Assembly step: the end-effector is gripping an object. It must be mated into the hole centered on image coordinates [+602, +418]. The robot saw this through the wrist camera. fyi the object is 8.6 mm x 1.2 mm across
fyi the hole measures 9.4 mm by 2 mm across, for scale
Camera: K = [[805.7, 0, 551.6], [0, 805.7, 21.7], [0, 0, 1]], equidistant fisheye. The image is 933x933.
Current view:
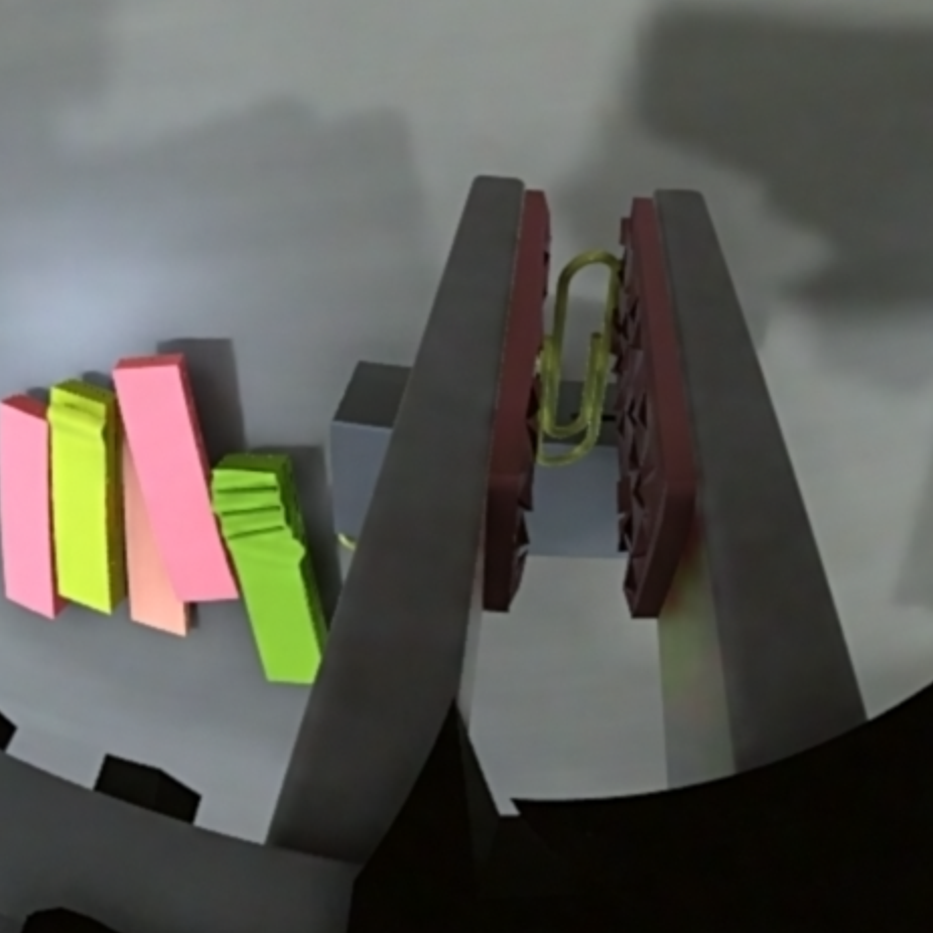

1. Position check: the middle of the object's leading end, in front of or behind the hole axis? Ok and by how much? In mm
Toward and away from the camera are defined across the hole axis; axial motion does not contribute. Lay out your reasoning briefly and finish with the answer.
Leading end at [561, 463], hole at [602, 418]
Gap along the axis ≈ 2.6 mm
Pushed straight in, it lands at [560, 479]
Its miss has a component of 65.4 px toward the viewer
Scale that way ≈ 4.04 px/mm
Offset = 65.4 / 4.04 = 16.2 mm
Final answer: 16.2 mm in front
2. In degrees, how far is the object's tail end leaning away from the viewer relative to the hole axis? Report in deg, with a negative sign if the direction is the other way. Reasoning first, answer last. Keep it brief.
If it were straight, the object would be seen about 54° from end-on
It's seen about 40° from end-on
Its tail end leans 54 - 40 = 14° toward the viewer, so its leading end points away from the viewer
Final answer: -14
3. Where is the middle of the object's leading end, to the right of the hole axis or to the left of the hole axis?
Left
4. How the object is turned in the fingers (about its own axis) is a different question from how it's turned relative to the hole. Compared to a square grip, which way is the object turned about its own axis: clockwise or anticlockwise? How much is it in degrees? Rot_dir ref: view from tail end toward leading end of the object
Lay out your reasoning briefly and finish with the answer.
Across its leading end, its midline runs from [538, 468] to [585, 457]
Square in the fingers, that would run from [536, 461] to [587, 464]
So it's rolled about 23° anticlockwise
Final answer: 23 degrees anticlockwise
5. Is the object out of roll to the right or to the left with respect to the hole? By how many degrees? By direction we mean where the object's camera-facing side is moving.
22 degrees right
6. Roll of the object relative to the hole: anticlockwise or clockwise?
Anticlockwise
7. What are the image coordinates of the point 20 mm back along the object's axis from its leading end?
[576, 348]
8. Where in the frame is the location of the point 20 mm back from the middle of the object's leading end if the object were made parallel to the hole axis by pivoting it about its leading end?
[577, 324]
